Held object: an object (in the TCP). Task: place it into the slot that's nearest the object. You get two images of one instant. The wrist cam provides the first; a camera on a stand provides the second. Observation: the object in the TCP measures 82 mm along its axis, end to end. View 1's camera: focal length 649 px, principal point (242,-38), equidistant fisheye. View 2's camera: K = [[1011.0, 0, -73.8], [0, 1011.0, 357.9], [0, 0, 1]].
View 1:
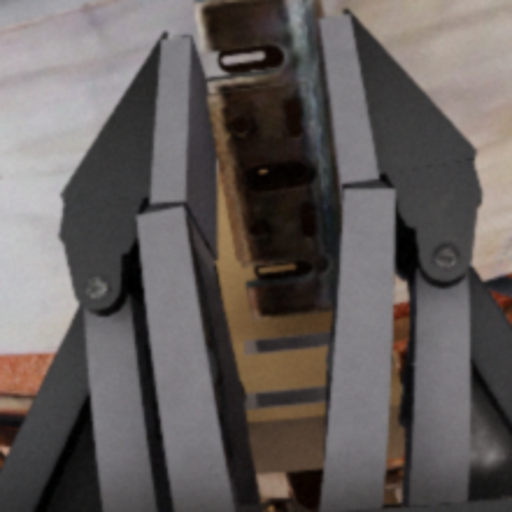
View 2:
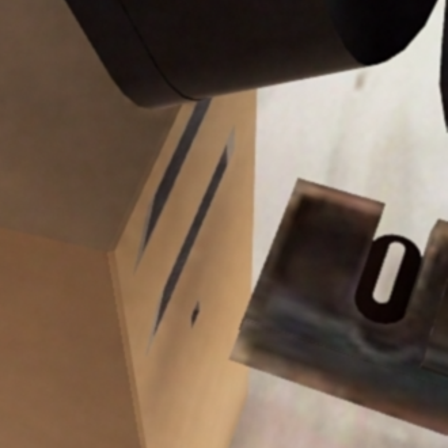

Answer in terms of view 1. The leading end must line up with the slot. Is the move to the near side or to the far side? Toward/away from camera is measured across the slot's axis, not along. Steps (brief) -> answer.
View 1: leading end at (305,311), slot at (310,341)
View 2: leading end at (263,265), slot at (191,237)
Let g be the gap along the axis, d the offset away from view 1's camera, and s the offset to the right in view 1
s ≈ -0.2 mm
In view 1 it looks 7.8 mm out along the axis: 0.62 g + 0.78 d = 7.8
In view 2 it looks 9.2 mm out along the axis: 0.98 g + 0.18 d - 0.12 s = 9.2
Solving: g = 8.8 mm, d = 3.0 mm
Answer: Near side

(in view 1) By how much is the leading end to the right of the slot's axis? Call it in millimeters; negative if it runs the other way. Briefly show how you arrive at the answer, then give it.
Leading end at (305,311), slot at (310,341)
Gap along the axis ≈ 8.8 mm
Pushed straight in, it lands at (308,332)
Its miss has a component of 0.8 px left
Scale that way ≈ 3.95 px/mm
Offset = 0.8 / 3.95 = 0.2 mm
Answer: -0.2

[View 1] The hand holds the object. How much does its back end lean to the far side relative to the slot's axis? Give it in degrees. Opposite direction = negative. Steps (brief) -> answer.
Leading end at (305,311)
50 mm back along its center line: (279,133)
If it were straight, that would be at (280,153)
The difference has a component of 22.6 px to the far side
At about 2.61 px/mm, that's 22.6 / 2.61 = 8.7 mm
Its back end leans asin(8.7 / 50) = 10° that way, so its leading end points to the near side
Answer: 10
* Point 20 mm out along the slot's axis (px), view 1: (302,290)
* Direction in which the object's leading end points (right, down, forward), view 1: [0.15, 0.98, 0.13]
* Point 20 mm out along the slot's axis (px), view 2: (361,274)
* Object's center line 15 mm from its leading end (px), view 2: (388,306)
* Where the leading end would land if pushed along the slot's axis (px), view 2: (192,249)
